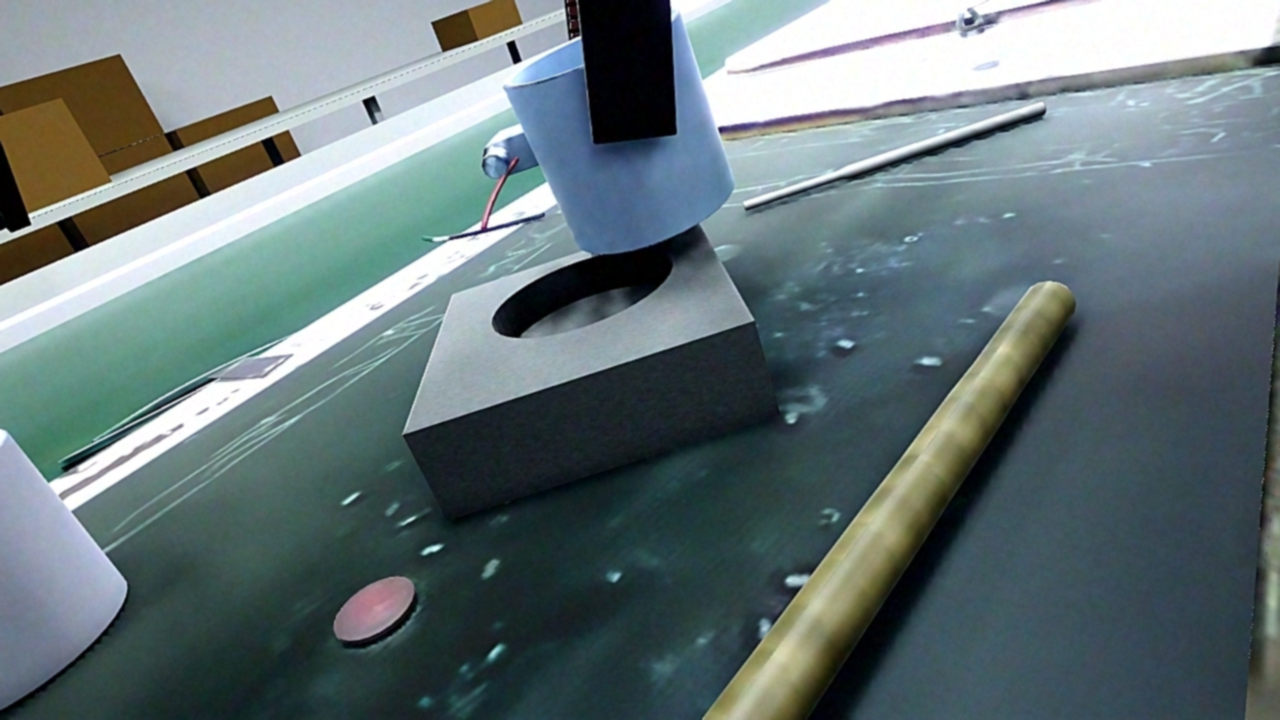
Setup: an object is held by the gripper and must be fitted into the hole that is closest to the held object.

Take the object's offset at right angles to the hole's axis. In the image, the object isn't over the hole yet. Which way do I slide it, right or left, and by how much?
Left, 30.5 mm

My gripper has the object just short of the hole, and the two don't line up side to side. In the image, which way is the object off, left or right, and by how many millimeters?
Right, 30.5 mm

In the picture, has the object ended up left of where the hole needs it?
No

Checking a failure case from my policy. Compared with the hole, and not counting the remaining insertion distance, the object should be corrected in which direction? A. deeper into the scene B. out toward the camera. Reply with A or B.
B

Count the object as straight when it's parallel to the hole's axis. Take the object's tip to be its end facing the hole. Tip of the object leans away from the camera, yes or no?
Yes

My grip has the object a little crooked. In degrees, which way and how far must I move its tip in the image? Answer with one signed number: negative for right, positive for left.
4°
